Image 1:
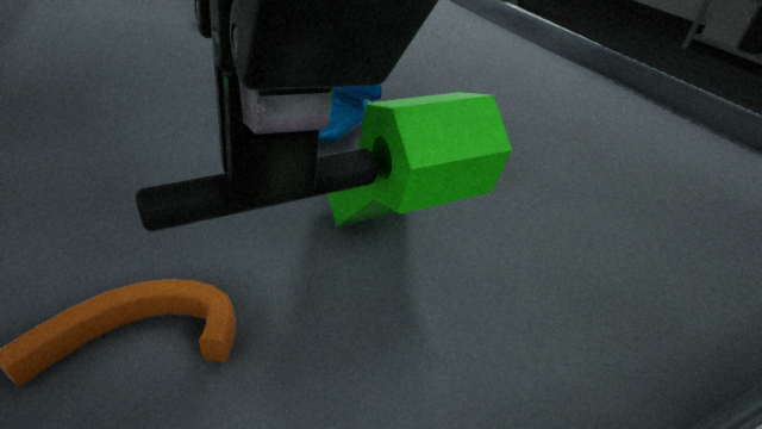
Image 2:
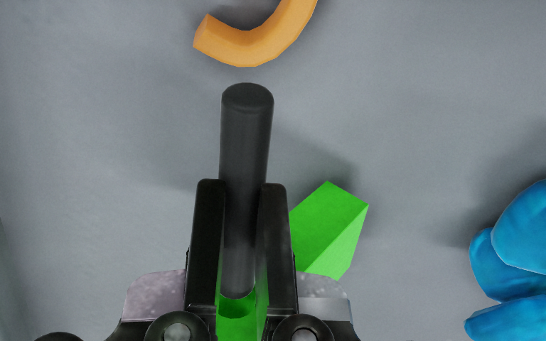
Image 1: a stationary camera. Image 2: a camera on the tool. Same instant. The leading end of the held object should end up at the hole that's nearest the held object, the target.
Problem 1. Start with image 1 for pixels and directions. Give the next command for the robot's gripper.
Move the held object 0.002 m up in the image and 0.001 m closer to the camera. Then push it straight in.
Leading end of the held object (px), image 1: (371, 165)
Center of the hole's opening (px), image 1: (381, 157)
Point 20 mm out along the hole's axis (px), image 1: (323, 168)
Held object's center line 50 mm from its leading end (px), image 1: (210, 197)
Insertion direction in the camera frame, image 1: [0.90, -0.21, 0.40]
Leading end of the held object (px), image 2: (234, 285)
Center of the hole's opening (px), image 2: (233, 298)
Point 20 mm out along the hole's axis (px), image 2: (237, 255)
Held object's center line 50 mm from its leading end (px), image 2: (243, 156)
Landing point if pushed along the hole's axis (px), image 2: (233, 292)
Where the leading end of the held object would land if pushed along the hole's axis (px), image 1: (380, 163)
